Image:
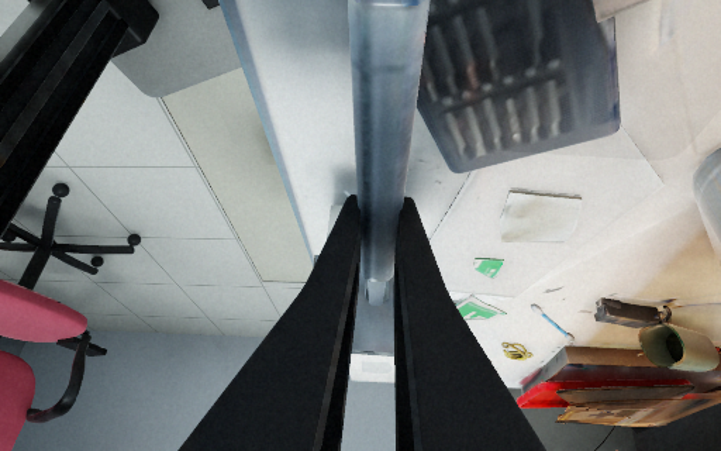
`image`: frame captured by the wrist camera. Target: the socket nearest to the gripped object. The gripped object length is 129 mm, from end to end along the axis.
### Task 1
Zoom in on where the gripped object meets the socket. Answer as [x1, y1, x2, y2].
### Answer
[300, 220, 450, 370]
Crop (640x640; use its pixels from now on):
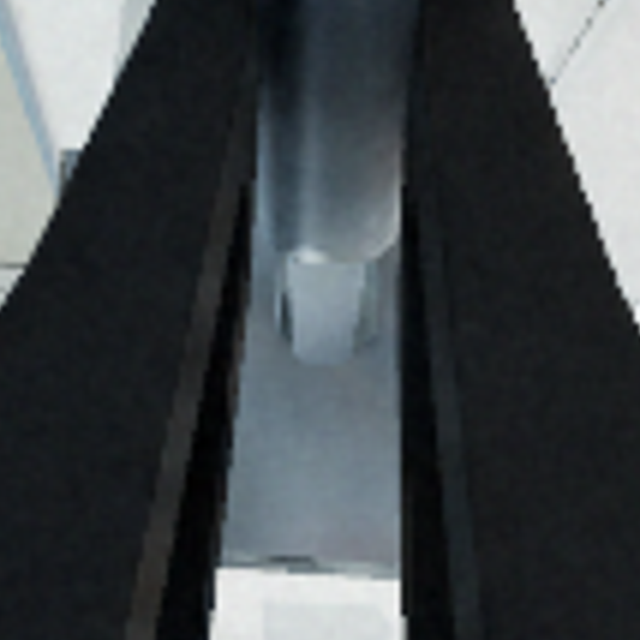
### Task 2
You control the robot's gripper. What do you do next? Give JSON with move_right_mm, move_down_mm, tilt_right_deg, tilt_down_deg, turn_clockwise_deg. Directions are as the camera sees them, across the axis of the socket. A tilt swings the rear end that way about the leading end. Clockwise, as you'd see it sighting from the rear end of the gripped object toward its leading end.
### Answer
{"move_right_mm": 0.3, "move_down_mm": -6.0, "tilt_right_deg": -2, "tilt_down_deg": 10, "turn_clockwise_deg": 0}
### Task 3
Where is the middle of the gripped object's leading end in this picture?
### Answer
[323, 338]
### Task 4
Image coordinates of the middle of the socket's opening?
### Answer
[327, 297]
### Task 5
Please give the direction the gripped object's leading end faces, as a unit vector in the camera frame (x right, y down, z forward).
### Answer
[0.02, 0.47, 0.88]
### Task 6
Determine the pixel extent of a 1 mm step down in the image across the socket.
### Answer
10.2
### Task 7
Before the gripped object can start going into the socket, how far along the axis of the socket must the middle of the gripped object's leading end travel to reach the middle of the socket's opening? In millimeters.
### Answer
Can't tell exactly when looking along the axis: roughly 0 to 18 mm. A side view would settle it.
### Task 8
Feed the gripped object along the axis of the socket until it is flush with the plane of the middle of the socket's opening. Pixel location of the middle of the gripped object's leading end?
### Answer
[324, 359]
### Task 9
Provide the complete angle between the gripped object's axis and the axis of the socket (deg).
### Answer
10
